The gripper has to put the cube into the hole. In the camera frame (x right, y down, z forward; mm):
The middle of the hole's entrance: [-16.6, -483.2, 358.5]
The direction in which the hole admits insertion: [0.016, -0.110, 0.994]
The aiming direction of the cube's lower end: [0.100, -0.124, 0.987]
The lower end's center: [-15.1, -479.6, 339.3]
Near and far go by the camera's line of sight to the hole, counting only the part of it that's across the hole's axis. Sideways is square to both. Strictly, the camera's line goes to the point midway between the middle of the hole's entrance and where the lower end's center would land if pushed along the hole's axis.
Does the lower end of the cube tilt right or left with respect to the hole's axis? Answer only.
right
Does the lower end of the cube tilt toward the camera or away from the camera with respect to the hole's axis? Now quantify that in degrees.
1° away
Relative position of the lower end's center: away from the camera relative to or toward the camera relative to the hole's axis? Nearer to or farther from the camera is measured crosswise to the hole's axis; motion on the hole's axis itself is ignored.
toward
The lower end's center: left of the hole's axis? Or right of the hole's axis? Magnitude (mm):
1.7 mm right
